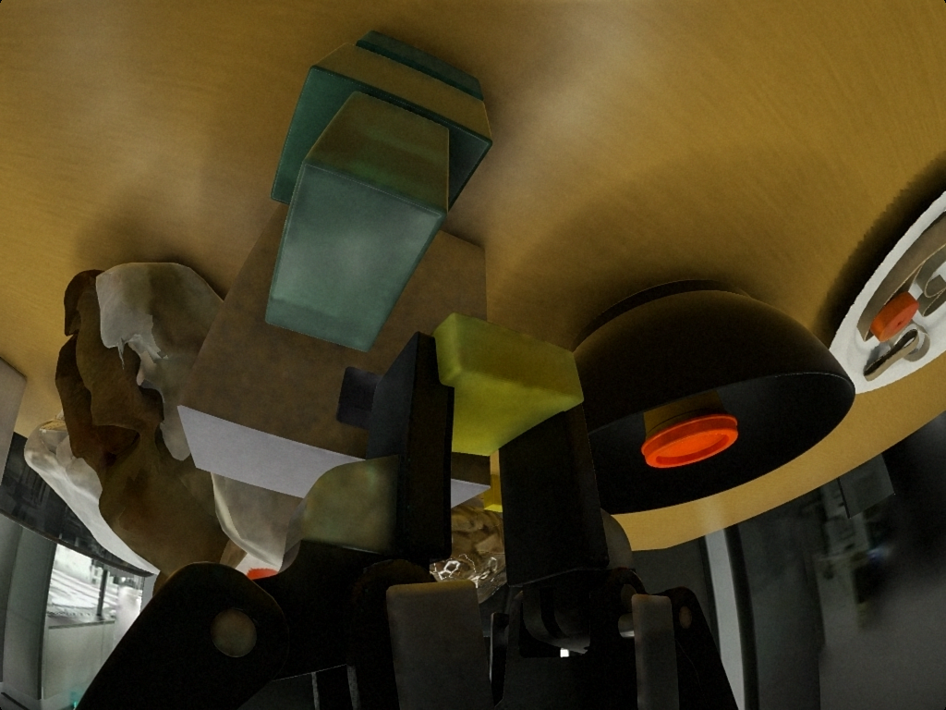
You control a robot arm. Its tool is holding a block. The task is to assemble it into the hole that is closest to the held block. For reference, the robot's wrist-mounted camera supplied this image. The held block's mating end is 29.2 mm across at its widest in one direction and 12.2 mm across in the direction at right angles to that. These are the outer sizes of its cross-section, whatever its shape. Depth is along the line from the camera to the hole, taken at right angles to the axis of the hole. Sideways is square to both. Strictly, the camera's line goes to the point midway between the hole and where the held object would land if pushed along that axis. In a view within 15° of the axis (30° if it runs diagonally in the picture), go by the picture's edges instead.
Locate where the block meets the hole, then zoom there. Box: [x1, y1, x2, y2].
[300, 260, 600, 560]
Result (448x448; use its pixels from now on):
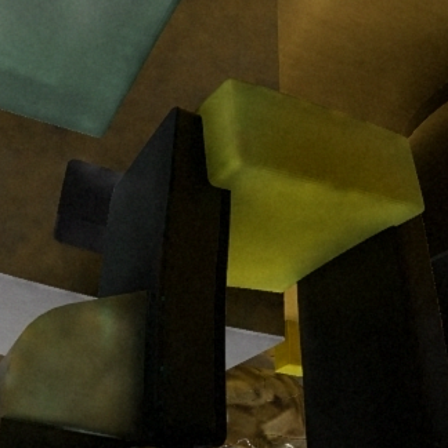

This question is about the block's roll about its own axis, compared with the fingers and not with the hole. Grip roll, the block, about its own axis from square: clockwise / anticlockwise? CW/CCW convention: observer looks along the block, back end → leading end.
Anticlockwise

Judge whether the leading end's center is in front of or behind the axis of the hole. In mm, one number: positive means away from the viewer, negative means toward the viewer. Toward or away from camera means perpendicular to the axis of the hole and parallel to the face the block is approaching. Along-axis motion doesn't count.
-1.1

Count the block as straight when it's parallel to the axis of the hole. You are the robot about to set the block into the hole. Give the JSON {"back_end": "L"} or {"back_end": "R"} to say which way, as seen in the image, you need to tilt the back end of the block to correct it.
{"back_end": "L"}

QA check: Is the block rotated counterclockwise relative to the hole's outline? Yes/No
Yes

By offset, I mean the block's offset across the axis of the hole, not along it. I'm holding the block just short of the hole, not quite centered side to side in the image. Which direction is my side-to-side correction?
Leftward.

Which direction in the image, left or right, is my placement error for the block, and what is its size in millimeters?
Right, 8.1 mm
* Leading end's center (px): (201,250)
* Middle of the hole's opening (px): (157,223)
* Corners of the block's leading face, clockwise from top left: (116,199), (273,230), (280,295), (115,273)
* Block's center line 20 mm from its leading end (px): (274,193)
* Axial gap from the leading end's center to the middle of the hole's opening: 4.8 mm
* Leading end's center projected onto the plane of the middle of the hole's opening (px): (189,261)
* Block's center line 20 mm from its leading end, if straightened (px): (266,190)
